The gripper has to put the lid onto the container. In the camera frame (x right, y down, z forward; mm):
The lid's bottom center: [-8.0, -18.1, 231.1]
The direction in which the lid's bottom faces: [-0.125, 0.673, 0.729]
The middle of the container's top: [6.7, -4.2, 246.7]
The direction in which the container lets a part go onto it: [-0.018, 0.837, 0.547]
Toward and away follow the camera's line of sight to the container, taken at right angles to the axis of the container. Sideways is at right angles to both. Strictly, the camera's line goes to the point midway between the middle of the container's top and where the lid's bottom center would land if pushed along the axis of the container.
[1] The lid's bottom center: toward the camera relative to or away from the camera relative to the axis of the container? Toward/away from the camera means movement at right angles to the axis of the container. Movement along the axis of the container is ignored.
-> Toward

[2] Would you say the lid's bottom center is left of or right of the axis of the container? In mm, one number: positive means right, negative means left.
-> -15.1

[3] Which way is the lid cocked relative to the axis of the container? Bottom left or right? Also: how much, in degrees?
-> 6 deg left

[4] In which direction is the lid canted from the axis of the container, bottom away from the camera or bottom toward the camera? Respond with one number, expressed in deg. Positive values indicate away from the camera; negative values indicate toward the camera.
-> 14
